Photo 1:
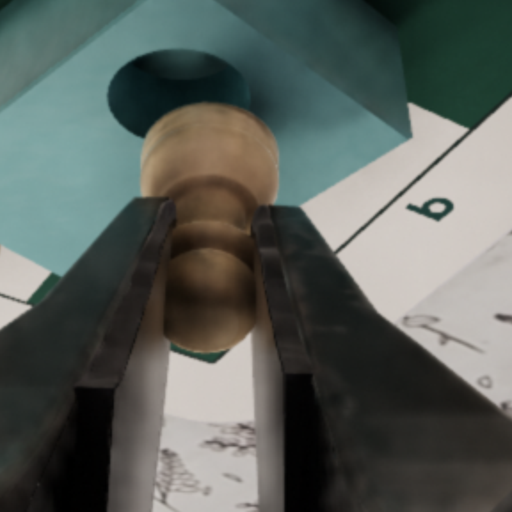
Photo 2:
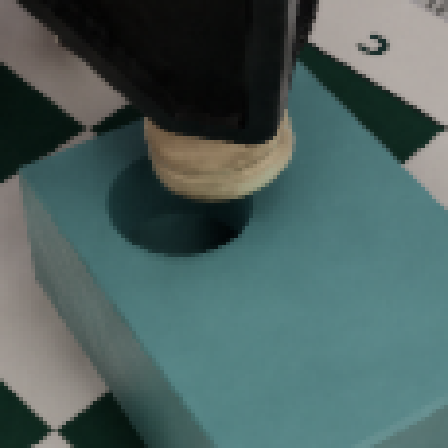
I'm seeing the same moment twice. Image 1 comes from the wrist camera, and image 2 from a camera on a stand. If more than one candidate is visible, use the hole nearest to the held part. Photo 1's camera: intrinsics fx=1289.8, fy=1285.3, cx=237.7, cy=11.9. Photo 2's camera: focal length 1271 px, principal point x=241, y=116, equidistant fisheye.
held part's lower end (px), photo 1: x=210, y=154
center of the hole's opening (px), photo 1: x=178, y=99
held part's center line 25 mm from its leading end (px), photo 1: x=205, y=309
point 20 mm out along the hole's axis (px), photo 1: x=174, y=233
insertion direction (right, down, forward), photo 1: [-0.01, -0.69, 0.73]
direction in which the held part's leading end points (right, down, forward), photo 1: [0.00, -0.55, 0.84]
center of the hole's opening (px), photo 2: x=180, y=200
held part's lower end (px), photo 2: x=223, y=152
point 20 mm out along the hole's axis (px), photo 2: x=176, y=69
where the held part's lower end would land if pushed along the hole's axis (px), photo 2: x=223, y=184
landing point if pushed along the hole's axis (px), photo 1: x=210, y=122

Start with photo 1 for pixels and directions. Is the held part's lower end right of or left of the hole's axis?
right

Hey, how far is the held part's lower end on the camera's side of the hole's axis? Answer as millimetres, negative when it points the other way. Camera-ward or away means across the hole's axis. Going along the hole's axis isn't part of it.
-4.1

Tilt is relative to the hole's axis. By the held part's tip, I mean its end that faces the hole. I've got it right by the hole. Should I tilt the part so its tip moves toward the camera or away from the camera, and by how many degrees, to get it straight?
Tip toward the camera, 10°

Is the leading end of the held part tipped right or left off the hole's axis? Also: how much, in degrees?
right, 1°

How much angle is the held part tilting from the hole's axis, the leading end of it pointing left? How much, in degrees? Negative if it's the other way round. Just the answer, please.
-1

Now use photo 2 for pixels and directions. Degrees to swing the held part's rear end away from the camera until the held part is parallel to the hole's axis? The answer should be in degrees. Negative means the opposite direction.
-2
